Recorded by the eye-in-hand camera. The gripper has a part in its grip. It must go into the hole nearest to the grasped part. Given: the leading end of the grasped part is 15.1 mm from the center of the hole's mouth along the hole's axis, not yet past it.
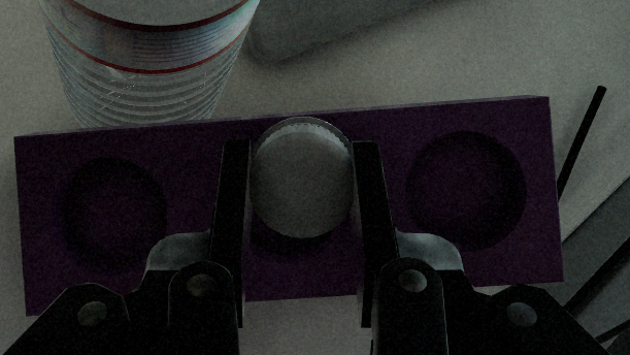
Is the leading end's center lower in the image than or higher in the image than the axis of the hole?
Higher
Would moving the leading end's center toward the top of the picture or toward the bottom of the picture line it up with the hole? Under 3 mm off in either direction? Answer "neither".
Down
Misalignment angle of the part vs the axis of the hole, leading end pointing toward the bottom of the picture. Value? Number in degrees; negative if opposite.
-6.5
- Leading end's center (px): [303, 169]
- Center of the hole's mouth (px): [285, 204]
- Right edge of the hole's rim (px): [345, 204]
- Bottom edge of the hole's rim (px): [285, 264]
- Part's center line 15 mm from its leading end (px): [302, 184]
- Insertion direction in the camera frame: [0.04, 0.02, 1.00]
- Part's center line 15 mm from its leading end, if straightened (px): [302, 177]
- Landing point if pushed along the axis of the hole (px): [304, 161]
